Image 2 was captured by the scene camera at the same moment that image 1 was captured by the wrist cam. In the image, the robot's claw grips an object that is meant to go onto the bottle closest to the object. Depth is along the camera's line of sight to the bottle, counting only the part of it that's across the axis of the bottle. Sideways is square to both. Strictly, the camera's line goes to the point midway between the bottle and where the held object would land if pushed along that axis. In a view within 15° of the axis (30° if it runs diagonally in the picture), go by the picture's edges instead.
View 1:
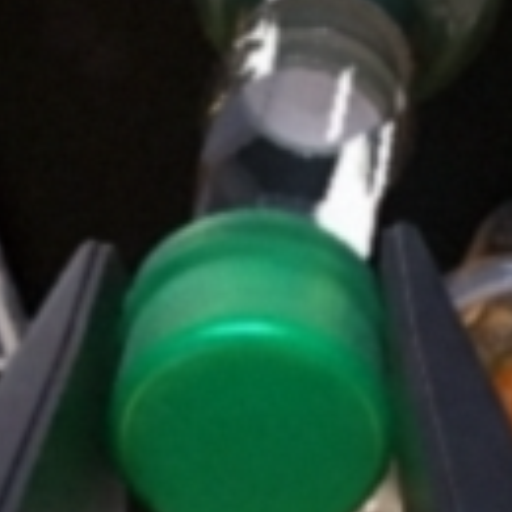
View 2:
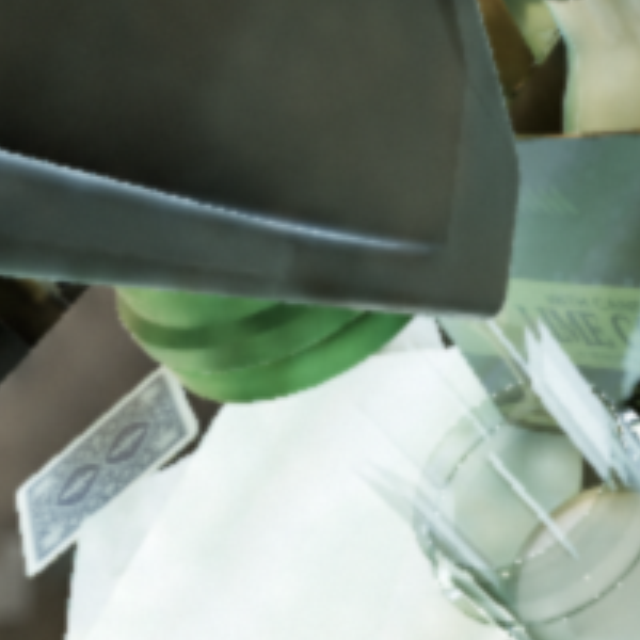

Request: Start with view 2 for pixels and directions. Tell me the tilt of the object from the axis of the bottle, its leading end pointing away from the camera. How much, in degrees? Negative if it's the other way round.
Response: 5

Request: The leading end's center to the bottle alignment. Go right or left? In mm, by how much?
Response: Right, 2 mm

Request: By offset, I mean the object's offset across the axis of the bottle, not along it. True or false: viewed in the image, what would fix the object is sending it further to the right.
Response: True

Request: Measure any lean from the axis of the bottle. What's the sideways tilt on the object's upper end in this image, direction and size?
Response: Right, 8°

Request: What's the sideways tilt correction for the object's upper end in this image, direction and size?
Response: Left, 8°
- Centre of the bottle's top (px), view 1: (284, 208)
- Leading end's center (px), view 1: (255, 323)
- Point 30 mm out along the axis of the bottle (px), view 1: (239, 386)
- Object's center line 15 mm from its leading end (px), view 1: (251, 415)
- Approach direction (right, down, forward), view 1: [0.19, -0.62, 0.76]
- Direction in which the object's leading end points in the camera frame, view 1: [0.07, -0.56, 0.83]
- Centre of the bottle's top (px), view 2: (443, 393)
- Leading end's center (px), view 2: (308, 282)
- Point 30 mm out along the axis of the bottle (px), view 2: (231, 150)
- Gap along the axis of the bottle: 18 mm
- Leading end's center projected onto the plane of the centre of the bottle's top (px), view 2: (427, 413)
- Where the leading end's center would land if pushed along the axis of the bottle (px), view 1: (280, 225)
